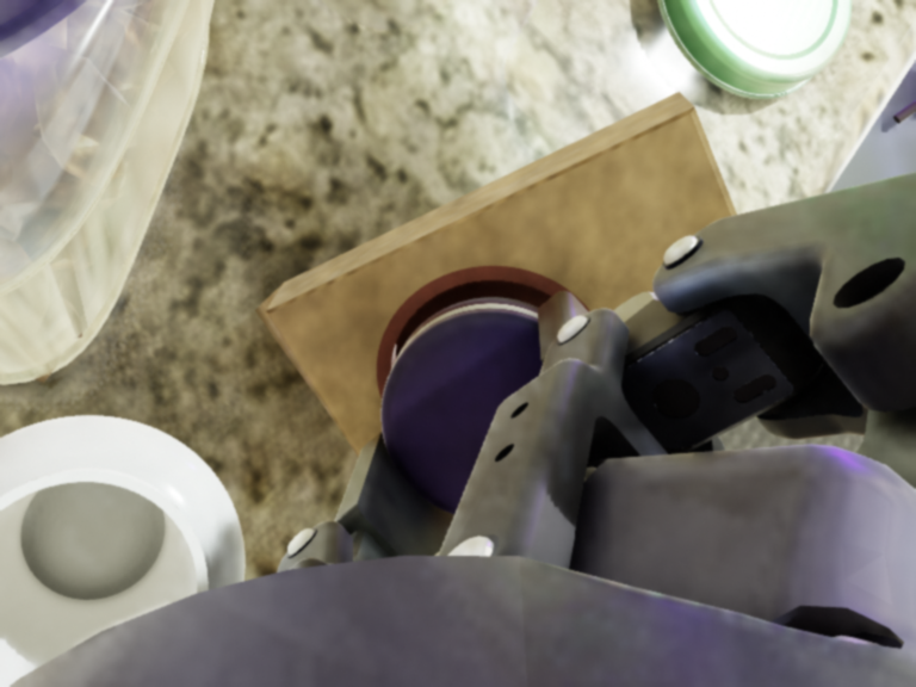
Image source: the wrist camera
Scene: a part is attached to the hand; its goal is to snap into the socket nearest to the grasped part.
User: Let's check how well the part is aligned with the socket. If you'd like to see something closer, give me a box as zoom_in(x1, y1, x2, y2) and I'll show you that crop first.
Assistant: zoom_in(290, 170, 700, 580)
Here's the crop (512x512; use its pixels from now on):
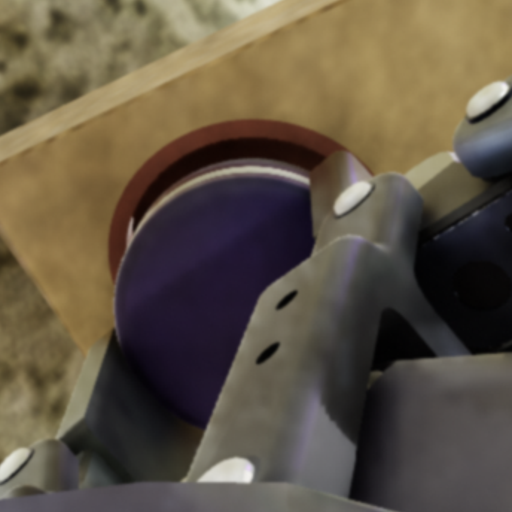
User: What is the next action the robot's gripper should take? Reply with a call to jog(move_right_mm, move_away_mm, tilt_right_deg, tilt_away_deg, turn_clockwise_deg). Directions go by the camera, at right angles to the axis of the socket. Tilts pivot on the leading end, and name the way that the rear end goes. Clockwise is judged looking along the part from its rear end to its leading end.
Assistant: jog(0.1, 0.3, 1, 10, 0)
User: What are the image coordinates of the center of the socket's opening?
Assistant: (253, 257)
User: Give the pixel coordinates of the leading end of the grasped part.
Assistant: (252, 283)
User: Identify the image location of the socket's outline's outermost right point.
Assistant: (382, 263)
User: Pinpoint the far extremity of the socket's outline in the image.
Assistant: (249, 367)
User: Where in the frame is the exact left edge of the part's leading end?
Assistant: (125, 277)
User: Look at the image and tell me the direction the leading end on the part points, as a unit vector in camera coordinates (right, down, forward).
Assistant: [0.06, -0.26, 0.96]
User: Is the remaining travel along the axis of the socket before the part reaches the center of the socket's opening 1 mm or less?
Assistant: no
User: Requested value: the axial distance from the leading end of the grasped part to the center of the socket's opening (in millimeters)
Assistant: 9.4
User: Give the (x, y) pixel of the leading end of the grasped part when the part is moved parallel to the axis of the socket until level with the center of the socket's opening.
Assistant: (253, 256)
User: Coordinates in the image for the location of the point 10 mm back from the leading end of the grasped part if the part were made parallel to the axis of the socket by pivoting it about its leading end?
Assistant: (251, 315)
